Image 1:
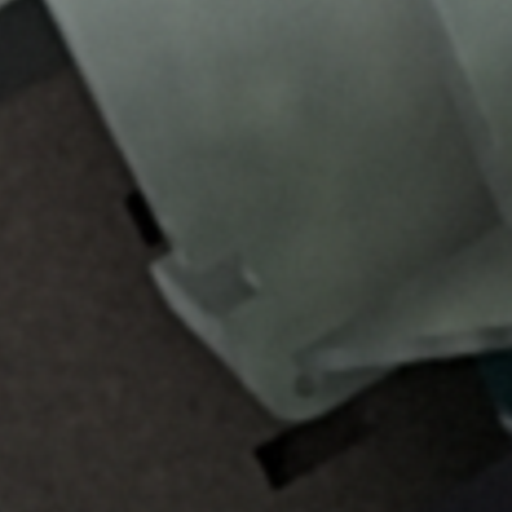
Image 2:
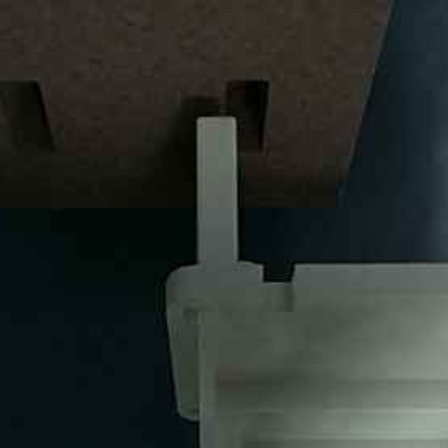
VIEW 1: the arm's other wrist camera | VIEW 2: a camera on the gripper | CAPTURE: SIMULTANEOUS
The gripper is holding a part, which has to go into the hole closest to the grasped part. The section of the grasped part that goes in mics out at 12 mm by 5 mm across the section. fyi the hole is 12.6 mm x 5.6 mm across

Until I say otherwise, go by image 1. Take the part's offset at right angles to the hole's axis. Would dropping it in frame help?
No
